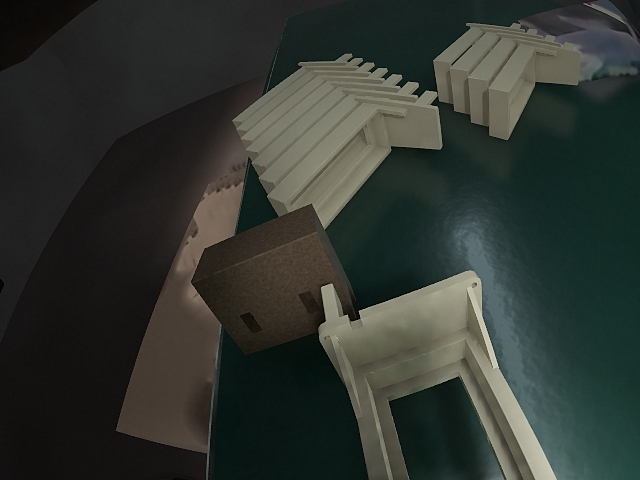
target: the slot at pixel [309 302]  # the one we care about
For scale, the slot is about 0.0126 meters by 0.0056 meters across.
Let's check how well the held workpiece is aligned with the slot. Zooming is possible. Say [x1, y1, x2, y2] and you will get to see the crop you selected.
[240, 220, 400, 380]
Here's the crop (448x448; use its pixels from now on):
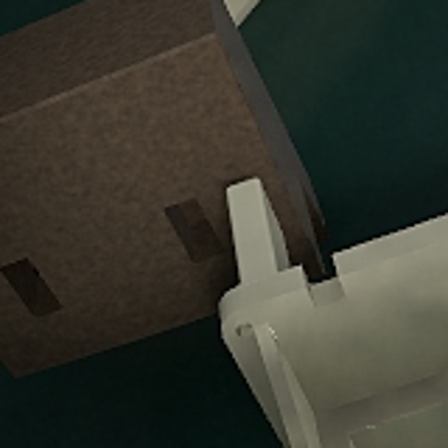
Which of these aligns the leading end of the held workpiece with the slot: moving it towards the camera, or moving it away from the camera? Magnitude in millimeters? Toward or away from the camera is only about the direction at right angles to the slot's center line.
away, 10.1 mm
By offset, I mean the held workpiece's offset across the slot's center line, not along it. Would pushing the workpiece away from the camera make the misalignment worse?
No
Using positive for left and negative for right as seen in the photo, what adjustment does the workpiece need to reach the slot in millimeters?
+9.4 mm
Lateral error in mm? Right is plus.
9.4 mm
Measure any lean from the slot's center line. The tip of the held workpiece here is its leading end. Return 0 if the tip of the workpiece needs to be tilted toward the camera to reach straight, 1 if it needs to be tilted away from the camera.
1
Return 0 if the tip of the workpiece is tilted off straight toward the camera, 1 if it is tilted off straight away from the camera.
0
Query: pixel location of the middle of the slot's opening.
(194, 231)
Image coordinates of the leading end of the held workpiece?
(254, 210)
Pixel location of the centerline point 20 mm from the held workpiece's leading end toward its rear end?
(273, 309)
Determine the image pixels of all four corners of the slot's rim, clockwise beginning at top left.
(162, 208), (195, 196), (225, 252), (193, 264)
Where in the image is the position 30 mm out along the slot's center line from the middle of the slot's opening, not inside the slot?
(210, 369)
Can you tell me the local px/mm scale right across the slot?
6.3
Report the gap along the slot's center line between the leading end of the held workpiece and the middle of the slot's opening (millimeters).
9.9 mm
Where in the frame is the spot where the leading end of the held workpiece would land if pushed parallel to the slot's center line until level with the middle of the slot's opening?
(246, 171)
